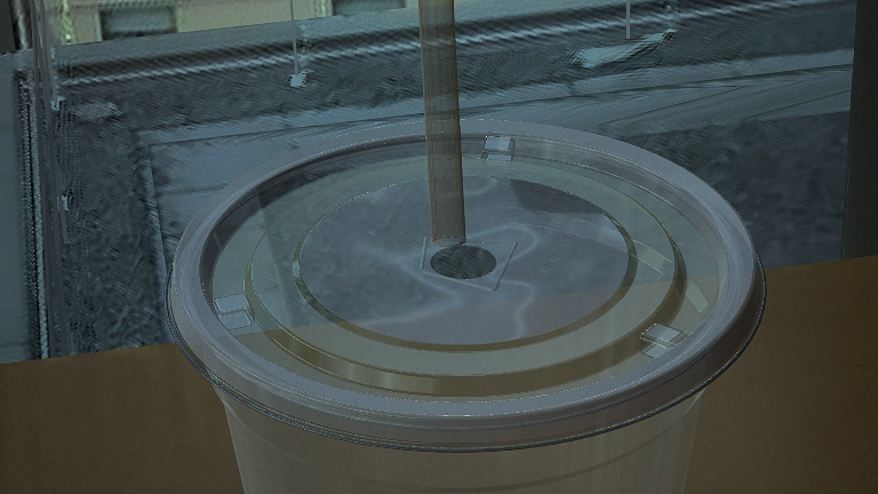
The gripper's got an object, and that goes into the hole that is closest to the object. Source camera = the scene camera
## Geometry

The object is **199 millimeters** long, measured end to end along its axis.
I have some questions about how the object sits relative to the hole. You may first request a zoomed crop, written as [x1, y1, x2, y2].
[290, 10, 610, 330]
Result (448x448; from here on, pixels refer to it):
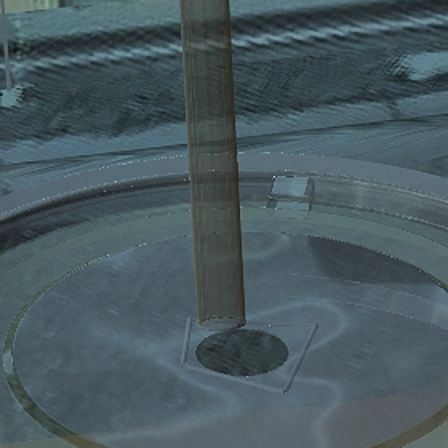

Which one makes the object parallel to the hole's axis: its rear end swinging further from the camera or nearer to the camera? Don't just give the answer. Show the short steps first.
Lower end at [221, 324]
30 mm back along its center line: [208, 80]
If it were straight, that would be at [212, 100]
The difference has a component of 26.5 px further from the camera
At about 3.72 px/mm, that's 26.5 / 3.72 = 7.1 mm
Its rear end leans asin(7.1 / 30) = 14° that way, so its lower end points nearer to the camera
=> Nearer

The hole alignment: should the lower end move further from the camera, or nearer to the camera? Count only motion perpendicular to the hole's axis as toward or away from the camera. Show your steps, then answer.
Lower end at [221, 324], hole at [254, 348]
Gap along the axis ≈ 2.8 mm
Pushed straight in, it lands at [222, 344]
Its miss has a component of 5.8 px further from the camera
Scale that way ≈ 4.18 px/mm
Offset = 5.8 / 4.18 = 1.4 mm
=> Nearer

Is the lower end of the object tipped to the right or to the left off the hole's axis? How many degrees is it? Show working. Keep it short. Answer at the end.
Lower end at [221, 324]
30 mm back along its center line: [208, 80]
If it were straight, that would be at [212, 100]
The difference has a component of 3.3 px to the left
At about 8.53 px/mm, that's 3.3 / 8.53 = 0.4 mm
Its rear end leans asin(0.4 / 30) = 1° that way, so its lower end points to the right
=> 1° right

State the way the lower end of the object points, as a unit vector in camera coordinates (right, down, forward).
[0.05, 0.96, 0.28]

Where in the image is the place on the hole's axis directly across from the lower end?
[254, 328]
